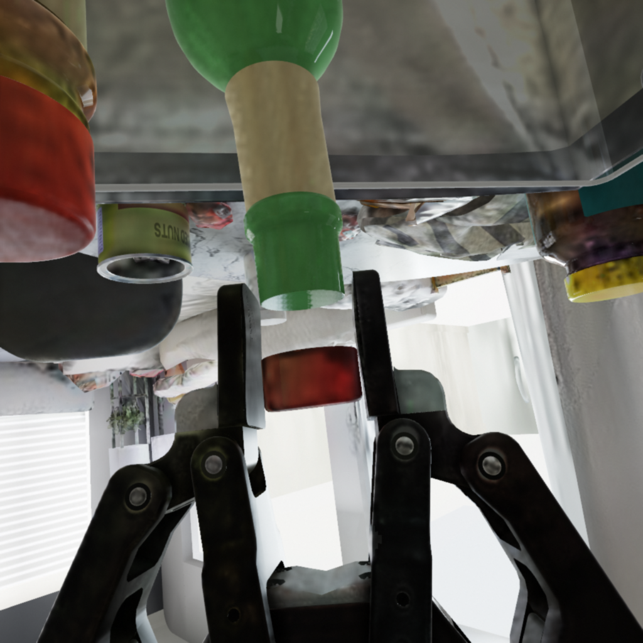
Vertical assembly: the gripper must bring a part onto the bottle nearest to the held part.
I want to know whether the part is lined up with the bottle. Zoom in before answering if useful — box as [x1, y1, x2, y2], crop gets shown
[220, 270, 390, 440]
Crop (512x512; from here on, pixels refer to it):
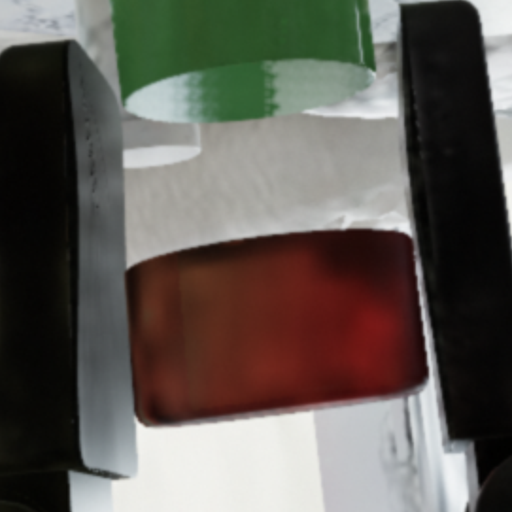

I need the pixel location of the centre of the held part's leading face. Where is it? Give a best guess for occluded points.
(268, 256)

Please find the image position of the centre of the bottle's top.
(250, 94)

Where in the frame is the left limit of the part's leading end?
(124, 274)

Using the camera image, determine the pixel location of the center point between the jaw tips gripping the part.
(243, 55)

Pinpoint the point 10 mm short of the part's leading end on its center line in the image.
(283, 375)

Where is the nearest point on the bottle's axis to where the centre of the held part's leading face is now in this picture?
(268, 251)

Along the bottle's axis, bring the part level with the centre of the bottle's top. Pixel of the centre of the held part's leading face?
(251, 104)

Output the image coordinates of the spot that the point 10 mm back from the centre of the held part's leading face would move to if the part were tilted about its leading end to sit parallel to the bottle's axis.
(282, 375)

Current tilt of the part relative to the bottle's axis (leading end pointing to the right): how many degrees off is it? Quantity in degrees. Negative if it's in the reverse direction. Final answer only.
0

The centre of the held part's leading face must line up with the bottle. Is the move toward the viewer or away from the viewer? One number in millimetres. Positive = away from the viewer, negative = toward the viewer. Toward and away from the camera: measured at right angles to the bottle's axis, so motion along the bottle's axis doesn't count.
-4

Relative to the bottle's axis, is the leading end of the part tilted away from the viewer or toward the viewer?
away

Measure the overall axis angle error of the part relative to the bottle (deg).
2
